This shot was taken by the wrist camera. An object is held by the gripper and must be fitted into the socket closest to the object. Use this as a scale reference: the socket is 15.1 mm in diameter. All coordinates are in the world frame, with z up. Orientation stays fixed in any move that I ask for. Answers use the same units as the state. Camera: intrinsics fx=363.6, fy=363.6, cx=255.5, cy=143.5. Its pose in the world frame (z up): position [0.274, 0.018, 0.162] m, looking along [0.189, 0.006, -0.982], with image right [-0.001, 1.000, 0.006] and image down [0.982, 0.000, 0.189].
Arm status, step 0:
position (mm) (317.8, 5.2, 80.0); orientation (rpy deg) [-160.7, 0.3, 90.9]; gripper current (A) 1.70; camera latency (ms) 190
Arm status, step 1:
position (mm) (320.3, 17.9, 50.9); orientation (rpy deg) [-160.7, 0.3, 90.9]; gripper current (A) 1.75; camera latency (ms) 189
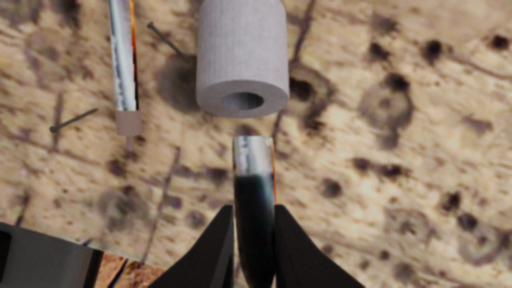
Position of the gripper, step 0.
(317.8, 5.2, 80.0)
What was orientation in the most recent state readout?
[-160.7, 0.3, 90.9]
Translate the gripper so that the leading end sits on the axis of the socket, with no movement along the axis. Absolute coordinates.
(322.0, 14.6, 48.0)
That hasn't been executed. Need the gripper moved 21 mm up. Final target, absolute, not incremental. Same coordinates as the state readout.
(320.3, 17.9, 71.9)
